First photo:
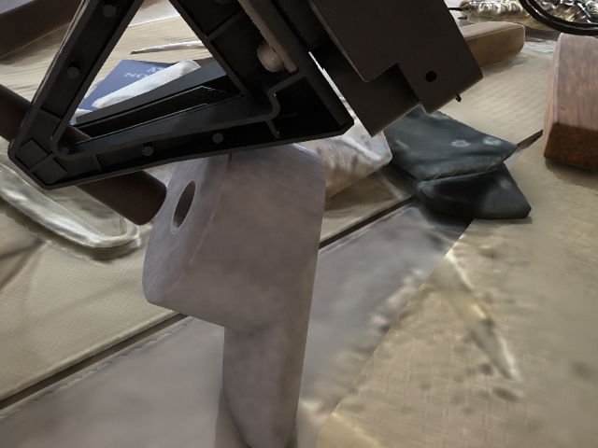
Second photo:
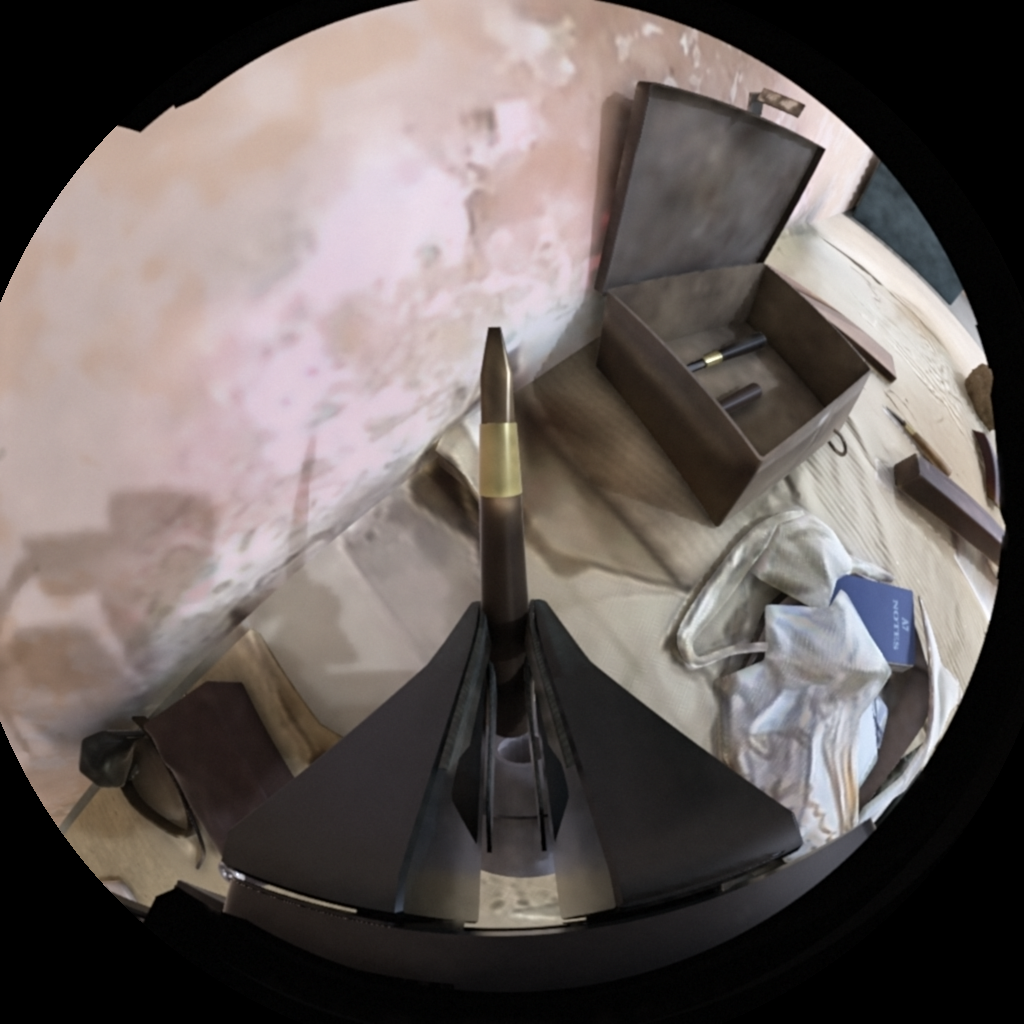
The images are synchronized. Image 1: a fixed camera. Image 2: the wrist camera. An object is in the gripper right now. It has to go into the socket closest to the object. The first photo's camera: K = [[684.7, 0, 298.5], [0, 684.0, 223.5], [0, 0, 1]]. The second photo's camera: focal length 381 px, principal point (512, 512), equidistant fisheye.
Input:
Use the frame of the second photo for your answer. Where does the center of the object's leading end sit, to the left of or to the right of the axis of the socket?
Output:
left
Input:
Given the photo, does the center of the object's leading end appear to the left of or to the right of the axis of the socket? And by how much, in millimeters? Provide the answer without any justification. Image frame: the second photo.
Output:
left, 3.5 mm
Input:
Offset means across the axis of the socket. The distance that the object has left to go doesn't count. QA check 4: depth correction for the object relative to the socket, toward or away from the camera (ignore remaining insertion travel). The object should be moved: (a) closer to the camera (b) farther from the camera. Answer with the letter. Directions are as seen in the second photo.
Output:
a
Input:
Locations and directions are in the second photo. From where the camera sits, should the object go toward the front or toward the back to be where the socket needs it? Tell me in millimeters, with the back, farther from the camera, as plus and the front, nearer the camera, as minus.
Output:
-2.2 mm
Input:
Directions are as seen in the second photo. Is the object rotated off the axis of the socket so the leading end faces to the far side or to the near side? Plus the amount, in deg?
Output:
far side, 12.4 degrees
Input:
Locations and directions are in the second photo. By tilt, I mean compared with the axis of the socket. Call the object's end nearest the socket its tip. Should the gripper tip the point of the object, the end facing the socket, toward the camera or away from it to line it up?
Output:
Toward the camera
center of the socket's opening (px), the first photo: (183, 205)
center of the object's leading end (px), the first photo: (154, 206)
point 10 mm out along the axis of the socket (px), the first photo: (152, 192)
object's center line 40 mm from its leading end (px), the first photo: (27, 126)
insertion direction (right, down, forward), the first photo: [0.85, 0.35, 0.41]
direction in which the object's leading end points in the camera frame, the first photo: [0.72, 0.51, 0.48]
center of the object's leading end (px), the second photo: (510, 724)
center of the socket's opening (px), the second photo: (523, 748)
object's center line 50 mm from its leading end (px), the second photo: (503, 578)
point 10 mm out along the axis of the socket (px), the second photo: (522, 723)
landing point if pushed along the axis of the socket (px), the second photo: (511, 744)
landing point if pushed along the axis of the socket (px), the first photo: (181, 216)
